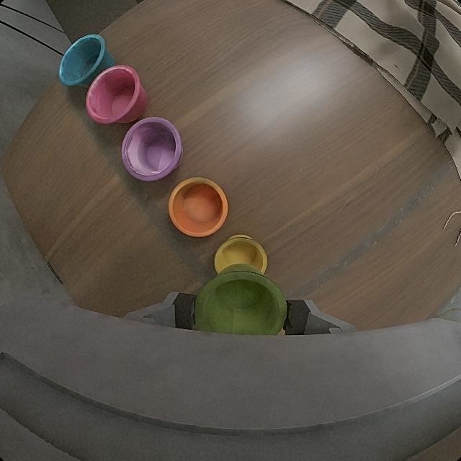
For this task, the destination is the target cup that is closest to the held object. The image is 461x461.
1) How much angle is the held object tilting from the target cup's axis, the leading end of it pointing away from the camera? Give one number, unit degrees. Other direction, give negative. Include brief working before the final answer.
Leading end at (240, 287)
30 mm back along its center line: (240, 308)
If it were straight, that would be at (241, 312)
The difference has a component of 4.1 px nearer to the camera
At about 1.42 px/mm, that's 4.1 / 1.42 = 2.9 mm
Its tail end leans asin(2.9 / 30) = 6° that way, so its leading end points further from the camera
Answer: +6
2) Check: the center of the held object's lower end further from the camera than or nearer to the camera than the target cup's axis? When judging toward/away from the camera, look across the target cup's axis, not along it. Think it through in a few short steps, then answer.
Leading end at (240, 287), target cup at (240, 263)
Gap along the axis ≈ 80.5 mm
Pushed straight in, it lands at (239, 249)
Its miss has a component of 13.3 px nearer to the camera
Scale that way ≈ 0.9 px/mm
Offset = 13.3 / 0.9 = 14.8 mm
Answer: nearer
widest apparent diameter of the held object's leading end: 53 px
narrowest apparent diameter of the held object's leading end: 48 px
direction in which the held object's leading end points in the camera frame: [0.04, -0.15, 0.99]
